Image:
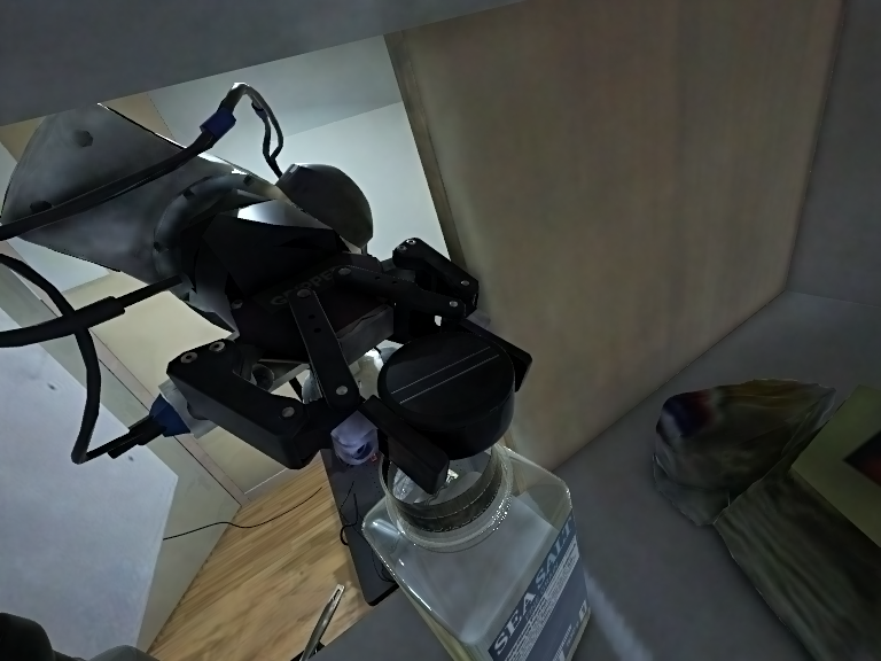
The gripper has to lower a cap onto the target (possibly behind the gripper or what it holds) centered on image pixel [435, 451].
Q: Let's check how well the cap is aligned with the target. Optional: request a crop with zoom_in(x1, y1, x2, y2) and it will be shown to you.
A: zoom_in(240, 340, 540, 640)
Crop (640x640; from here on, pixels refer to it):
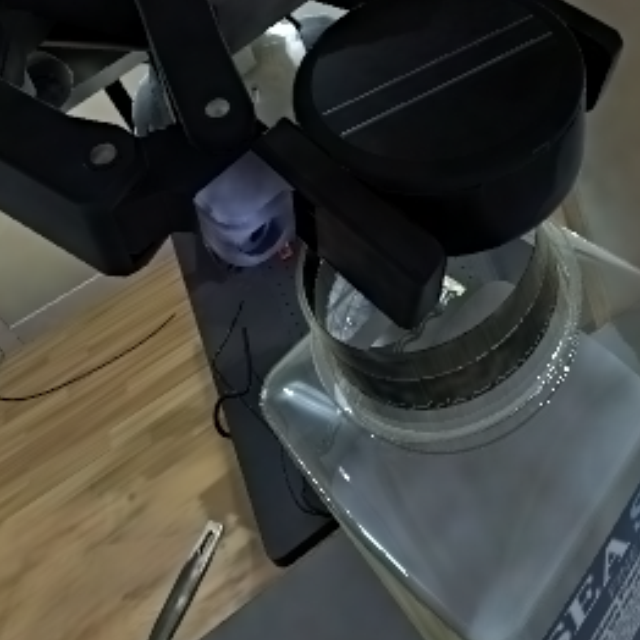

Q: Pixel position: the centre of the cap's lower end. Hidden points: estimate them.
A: (447, 140)

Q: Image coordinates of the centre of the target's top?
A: (416, 237)

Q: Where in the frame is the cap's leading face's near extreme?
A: (495, 250)

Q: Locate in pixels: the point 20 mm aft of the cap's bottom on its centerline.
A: (435, 66)

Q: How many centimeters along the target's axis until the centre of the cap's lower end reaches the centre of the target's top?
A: 0.72 cm

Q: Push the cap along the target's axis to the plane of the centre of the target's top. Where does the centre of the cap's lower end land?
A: (456, 165)

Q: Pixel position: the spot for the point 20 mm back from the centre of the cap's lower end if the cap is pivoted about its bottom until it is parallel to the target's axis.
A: (418, 64)

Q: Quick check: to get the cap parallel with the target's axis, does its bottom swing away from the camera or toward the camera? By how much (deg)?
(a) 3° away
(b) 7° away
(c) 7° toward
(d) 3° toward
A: c

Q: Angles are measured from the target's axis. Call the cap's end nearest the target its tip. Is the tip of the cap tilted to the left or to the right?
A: The tip is tilted to the left.

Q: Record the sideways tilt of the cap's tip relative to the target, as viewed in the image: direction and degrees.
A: Left, 8°

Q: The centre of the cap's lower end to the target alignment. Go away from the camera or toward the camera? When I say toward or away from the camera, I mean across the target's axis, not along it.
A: Toward
